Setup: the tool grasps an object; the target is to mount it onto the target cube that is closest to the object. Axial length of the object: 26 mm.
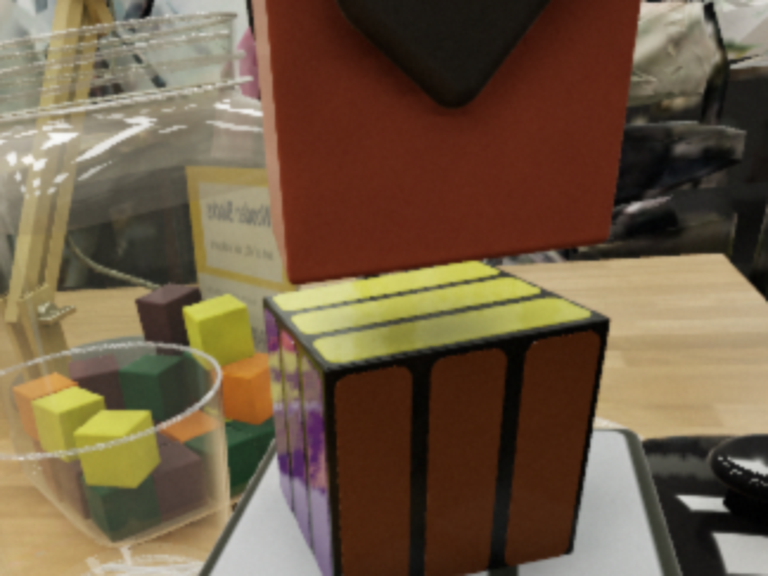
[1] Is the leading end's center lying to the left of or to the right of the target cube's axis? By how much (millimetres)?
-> 0 mm
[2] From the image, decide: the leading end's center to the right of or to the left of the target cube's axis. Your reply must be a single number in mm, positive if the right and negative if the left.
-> 0
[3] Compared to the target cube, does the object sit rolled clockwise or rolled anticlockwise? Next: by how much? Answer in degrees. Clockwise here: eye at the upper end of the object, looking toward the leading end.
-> 9° clockwise
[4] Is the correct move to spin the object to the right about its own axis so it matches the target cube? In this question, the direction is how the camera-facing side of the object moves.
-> yes
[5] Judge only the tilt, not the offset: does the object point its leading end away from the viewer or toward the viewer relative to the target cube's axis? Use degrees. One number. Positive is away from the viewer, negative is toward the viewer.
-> -1
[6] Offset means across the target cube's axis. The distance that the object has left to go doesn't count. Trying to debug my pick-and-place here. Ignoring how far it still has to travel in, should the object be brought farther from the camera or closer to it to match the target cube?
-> Farther
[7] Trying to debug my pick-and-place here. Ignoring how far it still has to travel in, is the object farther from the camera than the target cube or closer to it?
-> Closer
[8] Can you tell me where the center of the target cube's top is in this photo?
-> (413, 304)
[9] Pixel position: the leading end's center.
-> (413, 239)
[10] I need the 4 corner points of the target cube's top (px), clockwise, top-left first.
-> (260, 295), (479, 257), (614, 316), (322, 369)
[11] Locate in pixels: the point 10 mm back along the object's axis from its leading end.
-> (413, 119)
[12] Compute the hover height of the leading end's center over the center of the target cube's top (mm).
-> 9
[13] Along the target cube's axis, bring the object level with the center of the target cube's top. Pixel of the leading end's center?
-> (411, 328)
